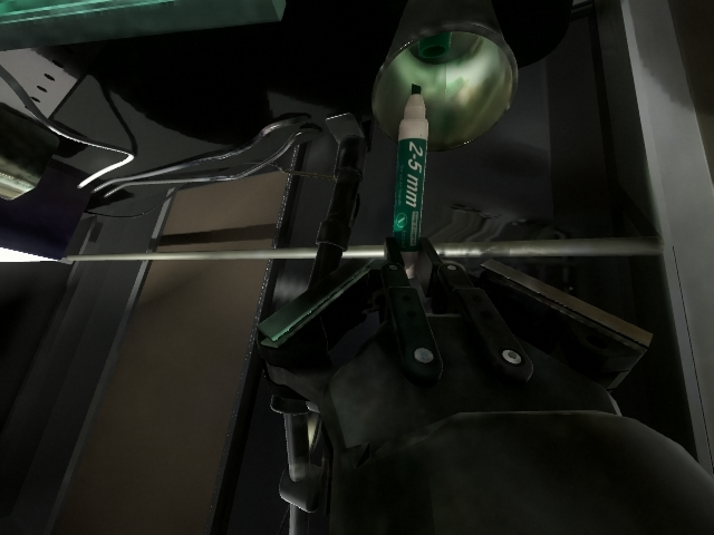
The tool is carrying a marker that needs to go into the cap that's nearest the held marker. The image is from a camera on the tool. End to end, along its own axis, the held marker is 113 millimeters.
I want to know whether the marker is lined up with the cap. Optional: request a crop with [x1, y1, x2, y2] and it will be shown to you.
[350, 20, 500, 170]
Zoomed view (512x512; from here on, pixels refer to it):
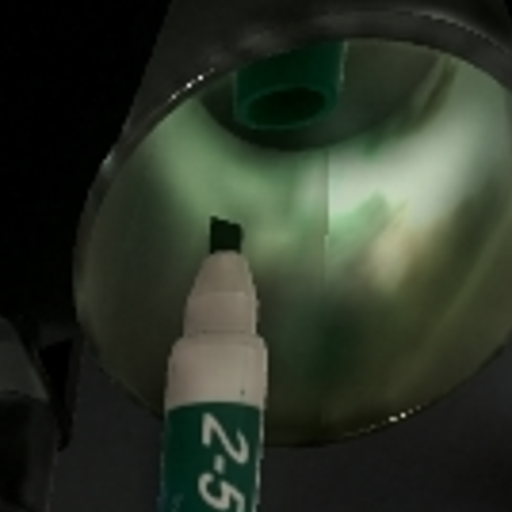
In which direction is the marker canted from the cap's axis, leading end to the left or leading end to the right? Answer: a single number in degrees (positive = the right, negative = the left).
1
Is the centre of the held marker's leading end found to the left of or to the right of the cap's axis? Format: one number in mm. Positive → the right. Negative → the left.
-8.8
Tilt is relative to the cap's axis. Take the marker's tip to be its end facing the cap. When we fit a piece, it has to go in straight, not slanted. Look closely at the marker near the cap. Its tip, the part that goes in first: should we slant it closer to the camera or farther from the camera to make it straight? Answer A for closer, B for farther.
A
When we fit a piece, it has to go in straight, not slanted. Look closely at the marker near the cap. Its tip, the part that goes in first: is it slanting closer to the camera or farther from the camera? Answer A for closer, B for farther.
B
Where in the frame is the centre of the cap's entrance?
(285, 107)
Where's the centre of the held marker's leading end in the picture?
(223, 217)
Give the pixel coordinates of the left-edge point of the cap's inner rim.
(245, 112)
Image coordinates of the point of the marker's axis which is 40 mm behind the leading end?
(206, 471)
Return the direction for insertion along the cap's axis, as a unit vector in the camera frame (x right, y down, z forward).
[-0.01, -0.95, -0.31]
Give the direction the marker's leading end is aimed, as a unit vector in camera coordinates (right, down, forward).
[0.03, -0.98, -0.21]
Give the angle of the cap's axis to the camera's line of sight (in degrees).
69°
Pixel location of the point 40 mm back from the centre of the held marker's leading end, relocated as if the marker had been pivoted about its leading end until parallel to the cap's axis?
(210, 474)
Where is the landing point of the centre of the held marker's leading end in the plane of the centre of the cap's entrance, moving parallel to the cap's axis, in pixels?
(229, 113)
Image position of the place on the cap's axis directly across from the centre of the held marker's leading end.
(278, 212)
